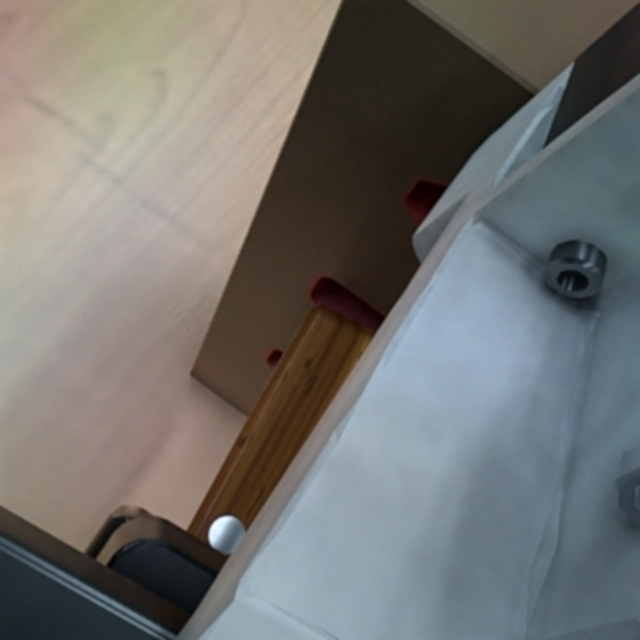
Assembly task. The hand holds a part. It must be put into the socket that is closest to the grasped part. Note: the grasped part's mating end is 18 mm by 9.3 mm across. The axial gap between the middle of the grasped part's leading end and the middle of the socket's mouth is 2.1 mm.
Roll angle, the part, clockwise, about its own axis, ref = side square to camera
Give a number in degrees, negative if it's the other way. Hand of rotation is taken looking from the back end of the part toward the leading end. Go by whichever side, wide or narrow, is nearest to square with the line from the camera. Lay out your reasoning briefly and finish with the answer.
Across its leading end, its midline runs from [319, 303] to [378, 335]
Square to the camera, that would run from [320, 303] to [378, 335]
So it's rolled about 2° anticlockwise
Final answer: -2

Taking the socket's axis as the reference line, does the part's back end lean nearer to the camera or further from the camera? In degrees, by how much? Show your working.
If it were straight, the part would be seen about 60° from end-on
It's seen about 67° from end-on
Its back end leans 67 - 60 = 7° further from the camera, so its leading end points nearer to the camera
Final answer: Further, 7 deg

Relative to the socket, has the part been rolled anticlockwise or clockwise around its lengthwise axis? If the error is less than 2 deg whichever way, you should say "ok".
Anticlockwise

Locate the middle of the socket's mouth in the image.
[354, 314]

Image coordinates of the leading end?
[349, 319]

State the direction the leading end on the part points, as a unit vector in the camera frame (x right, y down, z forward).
[0.46, -0.80, 0.38]

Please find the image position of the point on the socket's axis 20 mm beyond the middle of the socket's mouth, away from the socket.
[309, 377]

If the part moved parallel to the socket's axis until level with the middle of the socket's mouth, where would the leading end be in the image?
[353, 313]

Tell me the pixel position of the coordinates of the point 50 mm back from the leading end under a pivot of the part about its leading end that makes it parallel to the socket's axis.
[224, 495]
